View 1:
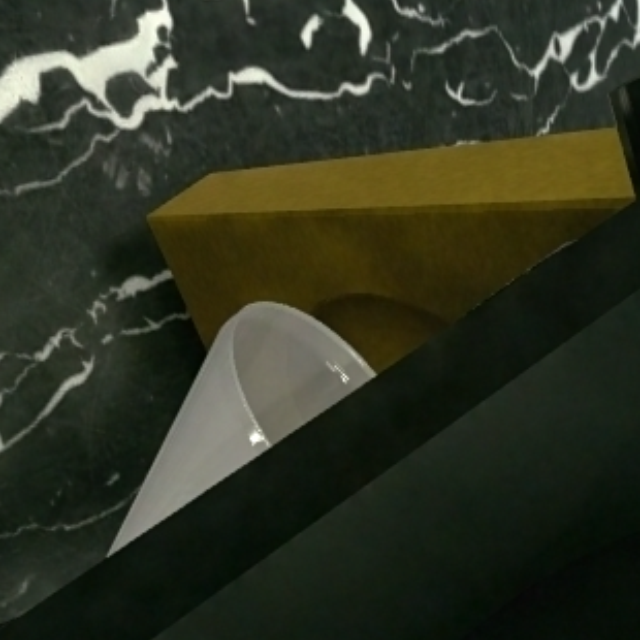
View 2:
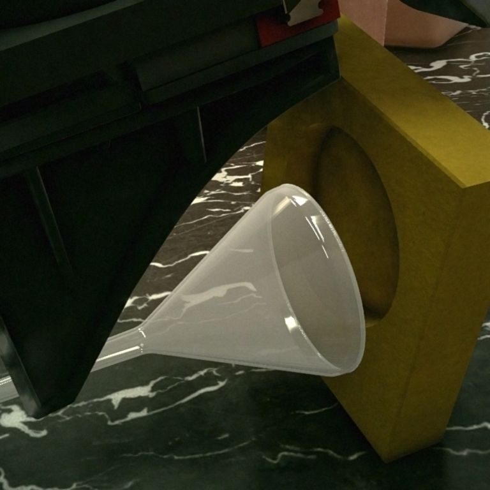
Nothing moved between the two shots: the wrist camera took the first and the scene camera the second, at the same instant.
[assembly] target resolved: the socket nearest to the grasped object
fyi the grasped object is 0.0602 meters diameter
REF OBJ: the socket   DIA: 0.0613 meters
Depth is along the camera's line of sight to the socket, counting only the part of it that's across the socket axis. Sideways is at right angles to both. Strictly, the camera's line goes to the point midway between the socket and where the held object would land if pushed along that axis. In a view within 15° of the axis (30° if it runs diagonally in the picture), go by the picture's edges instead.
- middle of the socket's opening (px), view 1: (403, 429)
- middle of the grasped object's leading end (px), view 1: (319, 425)
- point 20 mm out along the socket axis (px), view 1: (341, 493)
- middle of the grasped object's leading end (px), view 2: (314, 278)
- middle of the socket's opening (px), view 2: (336, 226)
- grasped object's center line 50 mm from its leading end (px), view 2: (161, 333)
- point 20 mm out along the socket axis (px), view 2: (277, 242)
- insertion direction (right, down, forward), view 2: [0.89, -0.23, 0.40]
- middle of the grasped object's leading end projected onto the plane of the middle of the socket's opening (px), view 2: (327, 274)
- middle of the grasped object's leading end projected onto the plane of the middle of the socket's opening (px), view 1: (333, 412)
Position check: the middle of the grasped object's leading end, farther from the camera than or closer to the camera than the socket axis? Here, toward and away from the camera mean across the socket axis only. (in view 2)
farther
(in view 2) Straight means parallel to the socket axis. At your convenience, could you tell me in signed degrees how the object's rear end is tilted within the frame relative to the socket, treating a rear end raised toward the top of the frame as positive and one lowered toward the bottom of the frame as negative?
-4°
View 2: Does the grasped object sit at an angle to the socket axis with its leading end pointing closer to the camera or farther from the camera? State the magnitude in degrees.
closer, 6°
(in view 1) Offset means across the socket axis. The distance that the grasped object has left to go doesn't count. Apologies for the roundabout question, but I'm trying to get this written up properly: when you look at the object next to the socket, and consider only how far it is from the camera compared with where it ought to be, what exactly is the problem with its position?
It's too far from the camera
